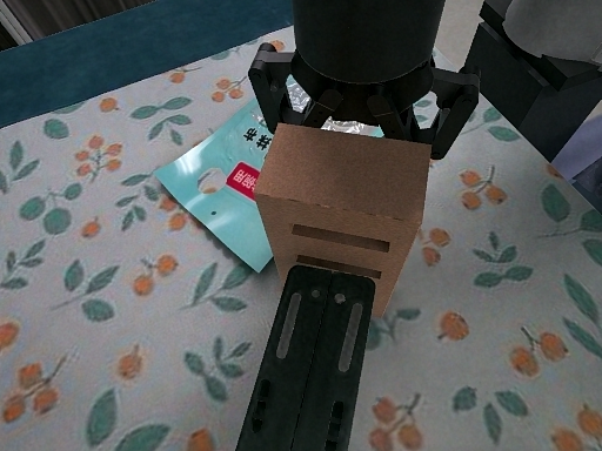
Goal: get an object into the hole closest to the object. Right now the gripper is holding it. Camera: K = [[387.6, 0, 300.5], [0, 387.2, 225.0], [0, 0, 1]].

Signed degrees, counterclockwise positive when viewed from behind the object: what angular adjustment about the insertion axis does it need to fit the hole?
-4.0

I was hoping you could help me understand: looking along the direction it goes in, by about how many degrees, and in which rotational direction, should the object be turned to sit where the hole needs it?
4.0° clockwise

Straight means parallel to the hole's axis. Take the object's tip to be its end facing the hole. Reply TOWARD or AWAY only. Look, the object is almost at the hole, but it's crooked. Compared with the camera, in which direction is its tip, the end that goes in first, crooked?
AWAY

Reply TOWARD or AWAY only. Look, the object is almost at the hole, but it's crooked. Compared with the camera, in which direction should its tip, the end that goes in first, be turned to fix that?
TOWARD

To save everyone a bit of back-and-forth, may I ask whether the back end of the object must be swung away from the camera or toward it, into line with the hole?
Away

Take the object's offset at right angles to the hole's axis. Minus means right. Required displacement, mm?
-1 mm
